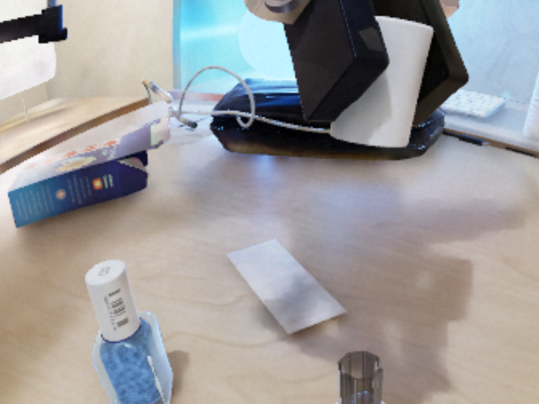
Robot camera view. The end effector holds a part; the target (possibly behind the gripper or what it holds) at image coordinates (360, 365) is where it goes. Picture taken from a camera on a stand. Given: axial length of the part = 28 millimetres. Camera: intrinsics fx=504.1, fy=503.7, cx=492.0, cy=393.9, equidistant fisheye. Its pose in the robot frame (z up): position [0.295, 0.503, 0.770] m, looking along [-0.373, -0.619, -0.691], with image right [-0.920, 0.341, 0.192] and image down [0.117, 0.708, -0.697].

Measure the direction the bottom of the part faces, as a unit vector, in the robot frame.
[0.11, 0.12, -0.99]
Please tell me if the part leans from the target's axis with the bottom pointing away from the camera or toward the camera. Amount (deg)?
toward, 8°
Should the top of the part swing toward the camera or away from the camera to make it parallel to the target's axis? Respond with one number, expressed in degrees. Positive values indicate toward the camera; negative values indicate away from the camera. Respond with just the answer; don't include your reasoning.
8
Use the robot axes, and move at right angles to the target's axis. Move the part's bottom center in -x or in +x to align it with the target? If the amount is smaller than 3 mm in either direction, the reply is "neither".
neither
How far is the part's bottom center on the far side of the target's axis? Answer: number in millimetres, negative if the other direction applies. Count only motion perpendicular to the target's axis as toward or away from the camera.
4.3
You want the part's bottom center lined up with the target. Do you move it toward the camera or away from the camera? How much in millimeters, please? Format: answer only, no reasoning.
toward, 4.3 mm
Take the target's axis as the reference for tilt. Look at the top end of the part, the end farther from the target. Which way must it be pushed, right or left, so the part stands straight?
Left
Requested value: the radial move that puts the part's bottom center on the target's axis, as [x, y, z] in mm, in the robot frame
[-0.2, 4.4, 0.0]
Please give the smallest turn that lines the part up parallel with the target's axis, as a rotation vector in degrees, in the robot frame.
[-7, 6, 0]
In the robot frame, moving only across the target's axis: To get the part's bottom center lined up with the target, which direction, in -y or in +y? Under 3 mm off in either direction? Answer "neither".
+y
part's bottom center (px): [368, 138]
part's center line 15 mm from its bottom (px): [381, 74]
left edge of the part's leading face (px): [329, 133]
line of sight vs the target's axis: 47°
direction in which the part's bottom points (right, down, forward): [-0.25, 0.78, 0.57]
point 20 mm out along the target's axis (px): [361, 309]
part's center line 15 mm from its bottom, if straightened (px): [375, 74]
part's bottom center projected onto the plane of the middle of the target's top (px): [357, 355]
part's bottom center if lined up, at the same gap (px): [372, 144]
